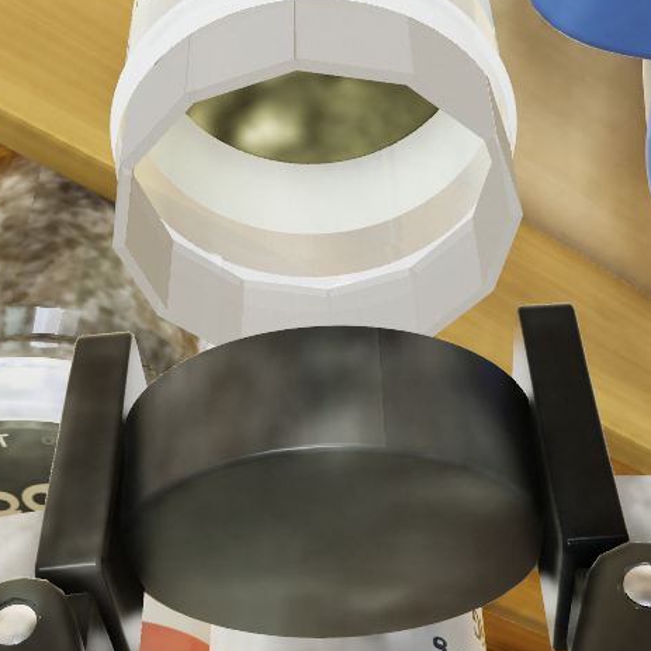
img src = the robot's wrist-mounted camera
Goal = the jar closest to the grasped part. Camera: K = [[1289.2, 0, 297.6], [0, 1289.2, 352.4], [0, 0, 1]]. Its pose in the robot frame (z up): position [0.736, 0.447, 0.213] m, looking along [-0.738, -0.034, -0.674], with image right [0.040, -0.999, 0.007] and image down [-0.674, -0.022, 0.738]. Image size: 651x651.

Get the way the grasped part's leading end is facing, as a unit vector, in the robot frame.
[0.14, 0.02, -0.99]
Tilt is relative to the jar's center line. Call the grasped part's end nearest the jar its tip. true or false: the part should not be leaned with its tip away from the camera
false
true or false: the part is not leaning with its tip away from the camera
true
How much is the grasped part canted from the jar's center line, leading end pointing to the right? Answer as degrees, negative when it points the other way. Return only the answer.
-1
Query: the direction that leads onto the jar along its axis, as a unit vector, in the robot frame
[0.00, 0.00, -1.00]
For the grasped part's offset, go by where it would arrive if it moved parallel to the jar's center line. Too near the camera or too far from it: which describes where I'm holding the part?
Too far from it.
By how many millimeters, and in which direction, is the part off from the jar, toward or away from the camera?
30 mm away from the camera
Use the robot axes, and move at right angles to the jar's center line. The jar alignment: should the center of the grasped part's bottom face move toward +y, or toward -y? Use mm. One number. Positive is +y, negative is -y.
3
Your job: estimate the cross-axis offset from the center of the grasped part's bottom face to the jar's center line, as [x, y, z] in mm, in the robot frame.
[29.7, 3.1, 0.0]
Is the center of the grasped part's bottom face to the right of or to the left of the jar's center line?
Right
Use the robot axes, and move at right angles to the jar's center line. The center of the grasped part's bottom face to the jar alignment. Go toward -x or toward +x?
+x
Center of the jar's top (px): (315, 230)
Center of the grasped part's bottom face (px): (329, 444)
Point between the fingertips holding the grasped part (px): (325, 355)
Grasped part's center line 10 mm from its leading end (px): (332, 516)
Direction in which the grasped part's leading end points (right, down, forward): [-0.02, -0.82, 0.57]
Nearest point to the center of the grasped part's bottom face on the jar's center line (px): (316, 271)
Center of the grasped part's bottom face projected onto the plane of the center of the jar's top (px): (327, 404)
